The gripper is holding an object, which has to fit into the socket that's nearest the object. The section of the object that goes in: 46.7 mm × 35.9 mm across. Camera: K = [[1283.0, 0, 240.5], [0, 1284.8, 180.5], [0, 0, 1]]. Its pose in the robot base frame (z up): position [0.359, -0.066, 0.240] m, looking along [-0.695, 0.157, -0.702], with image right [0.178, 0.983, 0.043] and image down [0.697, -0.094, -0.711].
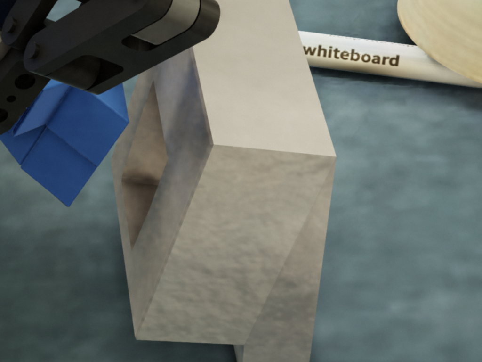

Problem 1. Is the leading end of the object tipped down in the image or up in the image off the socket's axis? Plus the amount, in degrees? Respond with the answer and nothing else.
Down, 11°

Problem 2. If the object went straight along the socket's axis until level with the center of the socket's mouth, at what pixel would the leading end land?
[142, 139]

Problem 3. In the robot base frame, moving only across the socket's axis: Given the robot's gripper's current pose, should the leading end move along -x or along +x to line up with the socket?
+x

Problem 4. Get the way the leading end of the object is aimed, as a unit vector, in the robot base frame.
[-0.02, 0.86, -0.50]

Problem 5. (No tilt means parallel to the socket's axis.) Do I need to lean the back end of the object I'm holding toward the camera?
No.

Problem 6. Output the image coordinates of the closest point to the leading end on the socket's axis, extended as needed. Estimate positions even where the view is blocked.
[95, 163]

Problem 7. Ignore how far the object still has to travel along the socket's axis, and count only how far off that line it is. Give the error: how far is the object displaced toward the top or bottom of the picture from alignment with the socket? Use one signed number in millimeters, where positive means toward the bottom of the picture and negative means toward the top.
-10.4 mm

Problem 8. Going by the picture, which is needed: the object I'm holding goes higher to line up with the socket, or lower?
lower

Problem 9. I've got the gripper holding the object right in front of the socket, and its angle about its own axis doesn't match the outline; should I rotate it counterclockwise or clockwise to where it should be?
Rotate it 2° clockwise.

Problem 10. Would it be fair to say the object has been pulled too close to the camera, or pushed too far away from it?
pushed

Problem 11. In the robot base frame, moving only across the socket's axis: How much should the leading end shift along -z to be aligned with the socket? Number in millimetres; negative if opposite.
+4.9

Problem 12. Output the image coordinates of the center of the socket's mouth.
[142, 168]

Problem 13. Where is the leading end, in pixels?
[95, 134]

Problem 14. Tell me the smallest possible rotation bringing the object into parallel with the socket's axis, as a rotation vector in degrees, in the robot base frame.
[16, 0, -1]
